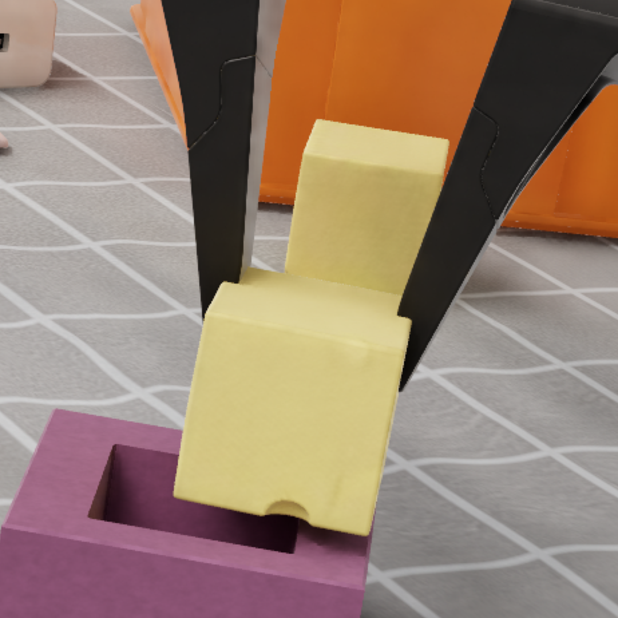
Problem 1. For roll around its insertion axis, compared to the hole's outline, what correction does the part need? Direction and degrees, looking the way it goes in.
Counterclockwise 3°

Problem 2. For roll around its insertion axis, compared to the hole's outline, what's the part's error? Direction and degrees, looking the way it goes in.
Clockwise 3°

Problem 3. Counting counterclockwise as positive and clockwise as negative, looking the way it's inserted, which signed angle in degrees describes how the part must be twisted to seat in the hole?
3°

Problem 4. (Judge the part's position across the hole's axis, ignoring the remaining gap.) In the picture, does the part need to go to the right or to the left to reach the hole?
It needs to go to the left.

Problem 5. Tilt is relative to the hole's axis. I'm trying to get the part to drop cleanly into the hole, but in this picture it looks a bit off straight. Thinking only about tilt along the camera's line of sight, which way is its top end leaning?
Away from the camera
